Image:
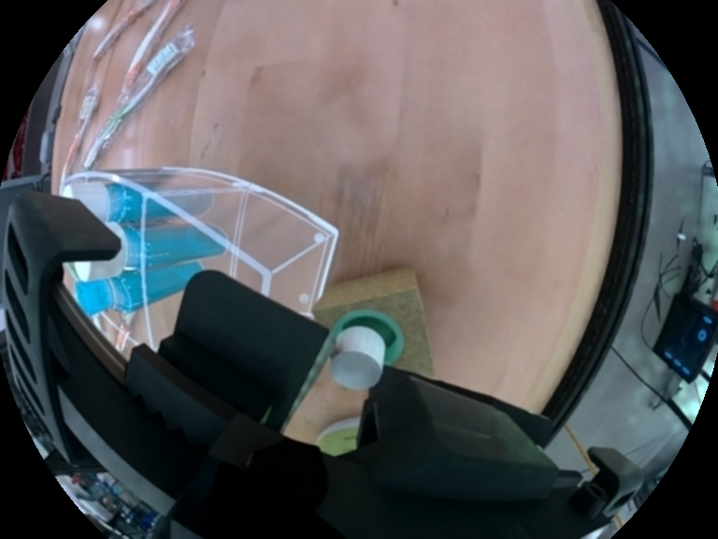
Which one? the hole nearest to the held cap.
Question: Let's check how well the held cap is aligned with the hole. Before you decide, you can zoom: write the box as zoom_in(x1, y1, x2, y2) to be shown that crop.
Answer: zoom_in(290, 290, 420, 420)
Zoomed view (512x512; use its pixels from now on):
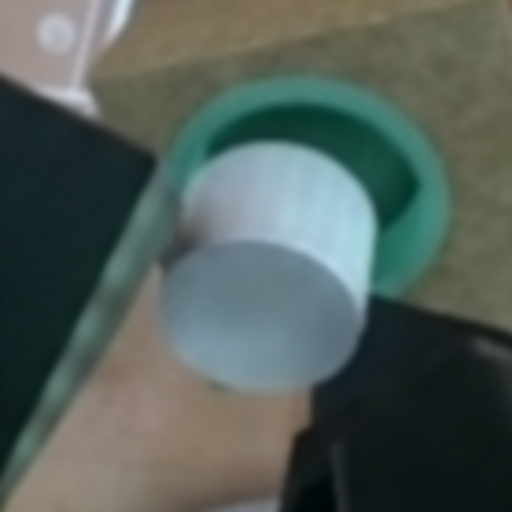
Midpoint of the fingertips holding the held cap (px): [256, 270]
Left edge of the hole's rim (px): [188, 179]
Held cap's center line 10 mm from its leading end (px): [267, 274]
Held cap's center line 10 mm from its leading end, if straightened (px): [265, 272]
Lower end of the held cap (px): [277, 223]
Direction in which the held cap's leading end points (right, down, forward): [0.12, -0.31, 0.94]
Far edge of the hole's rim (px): [282, 295]
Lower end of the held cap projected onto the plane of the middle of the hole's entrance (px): [280, 213]
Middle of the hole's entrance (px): [303, 206]
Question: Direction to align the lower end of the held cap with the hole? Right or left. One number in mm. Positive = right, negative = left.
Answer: 2.6
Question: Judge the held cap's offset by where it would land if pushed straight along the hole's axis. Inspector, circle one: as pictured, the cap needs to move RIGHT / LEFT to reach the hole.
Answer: Right
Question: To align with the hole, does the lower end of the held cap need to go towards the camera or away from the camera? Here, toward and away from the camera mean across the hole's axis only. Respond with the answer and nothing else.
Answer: Towards
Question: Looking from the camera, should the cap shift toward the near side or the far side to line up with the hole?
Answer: Near side
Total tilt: 2°
